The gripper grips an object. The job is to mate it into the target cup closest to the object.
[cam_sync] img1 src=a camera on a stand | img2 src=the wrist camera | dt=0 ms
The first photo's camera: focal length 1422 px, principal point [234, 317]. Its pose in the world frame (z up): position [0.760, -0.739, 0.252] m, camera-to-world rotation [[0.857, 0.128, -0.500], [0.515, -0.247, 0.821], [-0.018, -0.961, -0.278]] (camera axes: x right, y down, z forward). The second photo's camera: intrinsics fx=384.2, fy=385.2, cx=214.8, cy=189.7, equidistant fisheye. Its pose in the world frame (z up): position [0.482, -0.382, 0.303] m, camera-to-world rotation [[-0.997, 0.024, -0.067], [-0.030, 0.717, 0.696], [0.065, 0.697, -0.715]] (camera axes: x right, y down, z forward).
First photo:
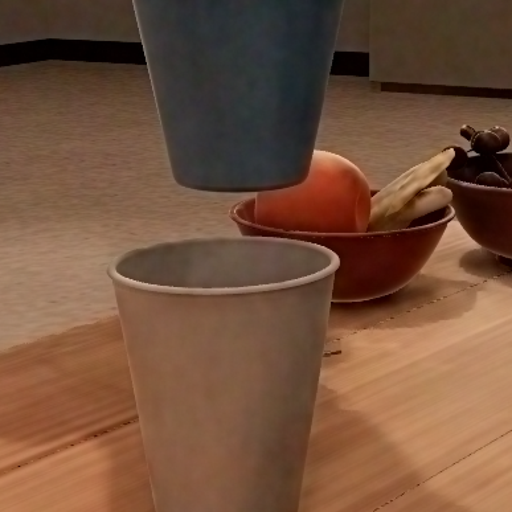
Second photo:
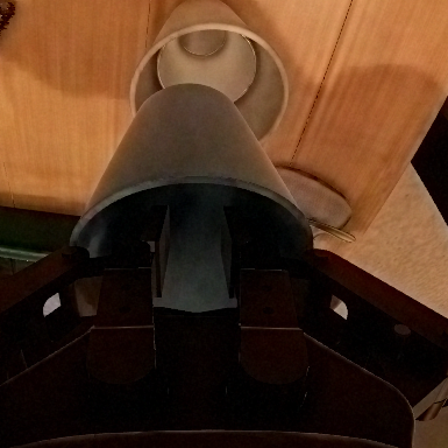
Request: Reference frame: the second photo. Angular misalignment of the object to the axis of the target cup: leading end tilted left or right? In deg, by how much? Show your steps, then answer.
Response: Leading end at [187, 127]
50 mm back along its center line: [189, 203]
If it were straight, that would be at [189, 202]
The difference has a component of 0.3 px right
At about 2.59 px/mm, that's 0.3 / 2.59 = 0.1 mm
Its rear end leans asin(0.1 / 50) = 0° that way
Final answer: 0 degrees
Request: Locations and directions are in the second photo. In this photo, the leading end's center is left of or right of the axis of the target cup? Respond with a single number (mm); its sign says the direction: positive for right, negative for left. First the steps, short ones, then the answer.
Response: Leading end at [187, 127], target cup at [209, 102]
Gap along the axis ≈ 34.4 mm
Pushed straight in, it lands at [187, 92]
Its miss has a component of 21.8 px left
Scale that way ≈ 1.79 px/mm
Offset = 21.8 / 1.79 = 12.2 mm
Final answer: -12.2
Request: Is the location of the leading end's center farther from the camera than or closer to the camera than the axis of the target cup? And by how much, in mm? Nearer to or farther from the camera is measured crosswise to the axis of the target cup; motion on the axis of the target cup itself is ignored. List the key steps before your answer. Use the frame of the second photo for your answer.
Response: The second photo: leading end at [187, 127], target cup at [209, 102]
The first photo: leading end at [240, 182], target cup at [223, 261]
Let g be the gap along the axis, d the offset away from the second photo's camera, and s the offset to the right in the second photo
s ≈ -12.2 mm
In the second photo it looks 11.1 mm out along the axis: 0.52 g + 0.85 d + 0.05 s = 11.1
In the first photo it looks 30.5 mm out along the axis: 0.97 g + 0.21 d + 0.11 s = 30.5
Solving: g = 34.4 mm, d = -7.3 mm
Final answer: 7.3 mm closer
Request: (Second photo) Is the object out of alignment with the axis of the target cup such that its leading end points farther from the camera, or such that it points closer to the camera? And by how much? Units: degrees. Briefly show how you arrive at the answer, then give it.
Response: Leading end at [187, 127]
50 mm back along its center line: [189, 203]
If it were straight, that would be at [189, 202]
The difference has a component of 0.8 px farther from the camera
At about 1.81 px/mm, that's 0.8 / 1.81 = 0.4 mm
Its rear end leans asin(0.4 / 50) = 0° that way
Final answer: 0 degrees
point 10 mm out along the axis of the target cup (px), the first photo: [223, 237]
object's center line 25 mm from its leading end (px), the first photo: [239, 117]
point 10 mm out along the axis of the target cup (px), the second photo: [210, 111]
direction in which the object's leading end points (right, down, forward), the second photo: [-0.07, -0.70, 0.71]
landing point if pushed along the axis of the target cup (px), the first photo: [242, 268]
